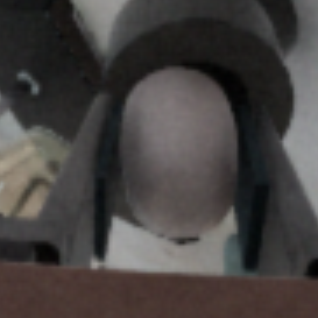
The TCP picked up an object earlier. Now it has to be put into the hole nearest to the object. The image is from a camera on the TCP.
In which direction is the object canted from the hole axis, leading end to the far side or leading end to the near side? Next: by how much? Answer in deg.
7.9° to the far side
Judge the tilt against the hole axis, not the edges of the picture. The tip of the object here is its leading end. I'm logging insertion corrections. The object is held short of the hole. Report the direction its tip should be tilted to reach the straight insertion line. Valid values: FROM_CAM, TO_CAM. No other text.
TO_CAM
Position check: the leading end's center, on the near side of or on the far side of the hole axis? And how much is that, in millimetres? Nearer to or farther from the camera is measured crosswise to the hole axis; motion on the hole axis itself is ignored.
0.7 mm to the near side
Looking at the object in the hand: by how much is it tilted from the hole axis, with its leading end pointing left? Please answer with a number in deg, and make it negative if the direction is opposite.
0.9
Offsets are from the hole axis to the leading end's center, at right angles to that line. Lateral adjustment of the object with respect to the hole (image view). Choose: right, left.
Right
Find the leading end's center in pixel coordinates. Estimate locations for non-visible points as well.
(177, 117)
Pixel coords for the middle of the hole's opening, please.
(196, 110)
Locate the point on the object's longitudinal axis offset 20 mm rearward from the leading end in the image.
(179, 150)
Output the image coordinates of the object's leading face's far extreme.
(180, 164)
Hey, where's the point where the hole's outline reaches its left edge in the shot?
(142, 113)
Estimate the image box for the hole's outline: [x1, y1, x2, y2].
[142, 61, 251, 154]
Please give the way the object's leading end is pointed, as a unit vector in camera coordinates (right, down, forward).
[0.04, -0.49, 0.87]
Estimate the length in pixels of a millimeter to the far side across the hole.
3.0
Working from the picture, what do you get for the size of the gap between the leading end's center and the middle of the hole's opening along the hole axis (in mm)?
4.3
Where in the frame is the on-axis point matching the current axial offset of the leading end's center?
(197, 118)
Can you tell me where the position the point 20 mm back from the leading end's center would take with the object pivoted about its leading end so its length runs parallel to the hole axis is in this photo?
(178, 160)
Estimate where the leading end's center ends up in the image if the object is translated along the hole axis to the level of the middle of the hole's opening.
(176, 108)
